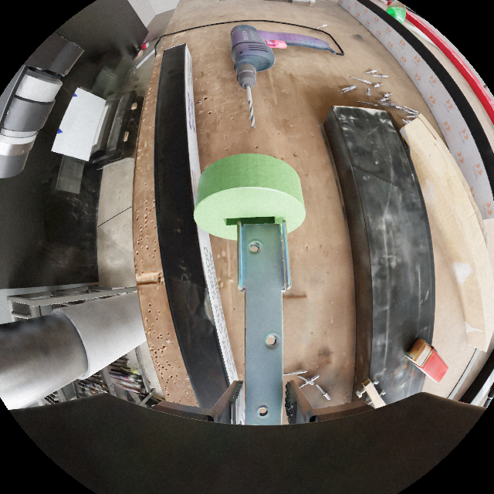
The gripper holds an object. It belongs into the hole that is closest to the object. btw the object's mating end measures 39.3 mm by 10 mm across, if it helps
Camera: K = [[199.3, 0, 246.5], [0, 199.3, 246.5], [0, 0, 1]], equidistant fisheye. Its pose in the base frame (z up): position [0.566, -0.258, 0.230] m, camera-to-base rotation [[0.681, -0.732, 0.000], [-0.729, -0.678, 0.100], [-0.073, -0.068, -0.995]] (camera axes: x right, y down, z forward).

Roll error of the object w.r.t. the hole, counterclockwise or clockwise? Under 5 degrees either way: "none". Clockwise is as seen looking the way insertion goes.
none
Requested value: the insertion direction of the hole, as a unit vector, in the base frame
[0.68, 0.68, -0.27]
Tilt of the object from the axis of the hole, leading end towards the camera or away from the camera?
away
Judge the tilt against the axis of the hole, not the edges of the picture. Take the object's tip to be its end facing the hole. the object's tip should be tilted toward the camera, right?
yes
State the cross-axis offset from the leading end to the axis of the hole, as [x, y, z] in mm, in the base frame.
[-6.8, 6.6, -0.7]
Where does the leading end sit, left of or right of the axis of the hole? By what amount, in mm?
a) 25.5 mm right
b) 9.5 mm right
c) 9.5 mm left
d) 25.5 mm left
b
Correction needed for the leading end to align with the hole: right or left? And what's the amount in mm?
left, 9.5 mm
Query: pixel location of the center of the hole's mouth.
(249, 220)
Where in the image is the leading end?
(261, 222)
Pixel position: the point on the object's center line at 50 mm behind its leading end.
(263, 282)
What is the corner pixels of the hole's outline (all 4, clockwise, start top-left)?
(223, 218), (275, 216), (274, 223), (225, 225)
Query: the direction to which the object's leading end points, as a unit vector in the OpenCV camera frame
[-0.01, -0.91, 0.40]
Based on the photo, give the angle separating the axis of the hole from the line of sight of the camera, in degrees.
63 degrees
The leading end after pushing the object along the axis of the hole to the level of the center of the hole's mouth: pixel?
(261, 220)
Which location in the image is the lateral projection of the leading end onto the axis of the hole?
(249, 223)
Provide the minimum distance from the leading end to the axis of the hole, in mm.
9.5 mm
